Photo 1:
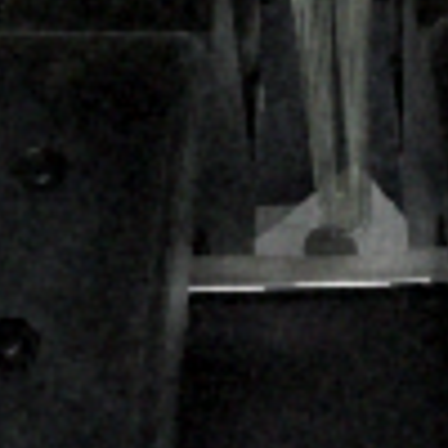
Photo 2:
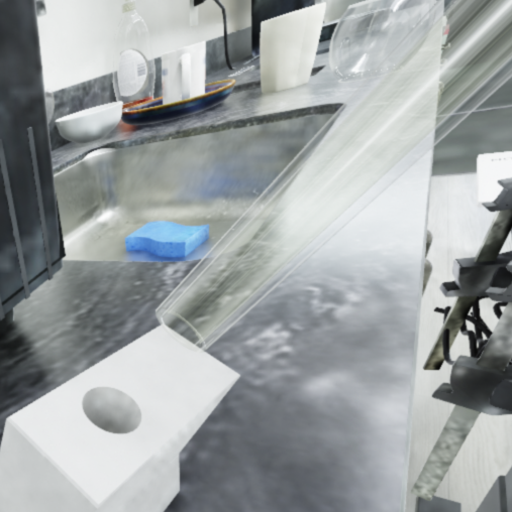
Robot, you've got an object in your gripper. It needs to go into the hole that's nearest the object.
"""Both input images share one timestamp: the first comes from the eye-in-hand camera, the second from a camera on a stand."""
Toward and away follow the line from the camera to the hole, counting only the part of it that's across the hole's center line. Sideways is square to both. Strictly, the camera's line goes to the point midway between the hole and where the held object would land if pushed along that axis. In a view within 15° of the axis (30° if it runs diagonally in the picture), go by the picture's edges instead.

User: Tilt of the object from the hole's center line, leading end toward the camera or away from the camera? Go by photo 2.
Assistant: Toward
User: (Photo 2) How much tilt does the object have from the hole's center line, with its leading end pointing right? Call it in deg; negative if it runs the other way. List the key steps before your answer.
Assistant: Leading end at (180, 330)
30 mm back along its center line: (366, 145)
If it were straight, that would be at (302, 114)
The difference has a component of 78.0 px right
At about 9.71 px/mm, that's 78.0 / 9.71 = 8.0 mm
Its tail end leans asin(8.0 / 30) = 15° that way, so its leading end points left
Answer: -15
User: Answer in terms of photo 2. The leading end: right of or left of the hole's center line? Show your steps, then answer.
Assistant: Leading end at (180, 330), hole at (111, 409)
Gap along the axis ≈ 22.5 mm
Pushed straight in, it lands at (131, 416)
Its miss has a component of 20.3 px right
Scale that way ≈ 5.05 px/mm
Offset = 20.3 / 5.05 = 4.0 mm
Answer: Right
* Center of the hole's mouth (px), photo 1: (330, 252)
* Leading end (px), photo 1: (345, 216)
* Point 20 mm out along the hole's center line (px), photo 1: (359, 228)
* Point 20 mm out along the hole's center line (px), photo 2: (149, 333)
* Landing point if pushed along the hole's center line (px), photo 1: (313, 244)
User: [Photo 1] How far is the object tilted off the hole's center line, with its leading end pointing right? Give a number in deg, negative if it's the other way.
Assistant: 19
